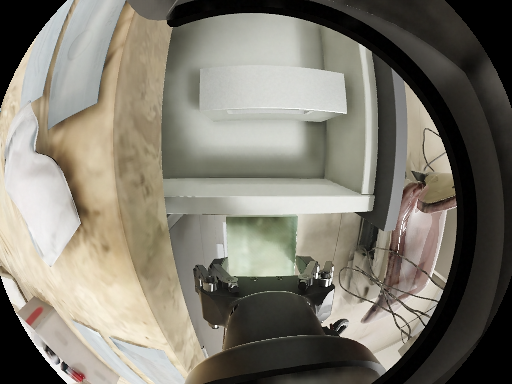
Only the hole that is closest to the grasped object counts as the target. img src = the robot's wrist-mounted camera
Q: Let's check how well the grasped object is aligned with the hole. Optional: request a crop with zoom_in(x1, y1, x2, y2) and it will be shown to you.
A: zoom_in(80, 60, 360, 340)
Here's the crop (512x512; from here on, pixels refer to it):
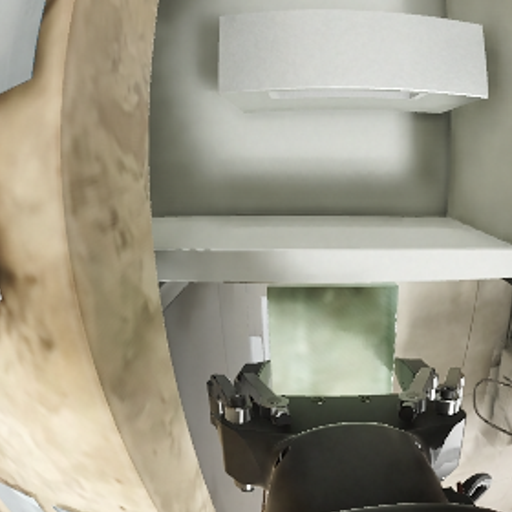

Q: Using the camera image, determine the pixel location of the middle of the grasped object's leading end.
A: (332, 283)

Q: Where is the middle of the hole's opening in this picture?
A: (348, 93)

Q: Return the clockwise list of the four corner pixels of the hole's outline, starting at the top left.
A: (275, 92), (420, 93), (411, 98), (278, 98)

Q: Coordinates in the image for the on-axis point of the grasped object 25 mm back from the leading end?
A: (332, 321)

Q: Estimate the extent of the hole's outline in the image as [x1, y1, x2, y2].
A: [275, 92, 420, 98]

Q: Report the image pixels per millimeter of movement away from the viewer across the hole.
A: 0.3

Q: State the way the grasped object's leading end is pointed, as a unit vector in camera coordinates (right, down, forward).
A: [-0.01, -0.99, -0.11]

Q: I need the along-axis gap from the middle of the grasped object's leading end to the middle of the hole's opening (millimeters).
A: 114.0

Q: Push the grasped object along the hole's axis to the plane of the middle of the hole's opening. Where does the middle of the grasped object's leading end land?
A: (329, 94)

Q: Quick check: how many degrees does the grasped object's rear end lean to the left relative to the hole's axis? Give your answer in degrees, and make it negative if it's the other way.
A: 1

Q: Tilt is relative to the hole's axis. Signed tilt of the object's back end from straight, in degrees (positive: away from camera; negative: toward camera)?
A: -7°

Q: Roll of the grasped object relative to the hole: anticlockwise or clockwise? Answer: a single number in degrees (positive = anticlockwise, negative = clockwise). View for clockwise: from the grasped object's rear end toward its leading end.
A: 4

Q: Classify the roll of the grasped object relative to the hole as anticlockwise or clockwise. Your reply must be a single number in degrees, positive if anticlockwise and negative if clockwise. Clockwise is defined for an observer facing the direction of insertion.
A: 4
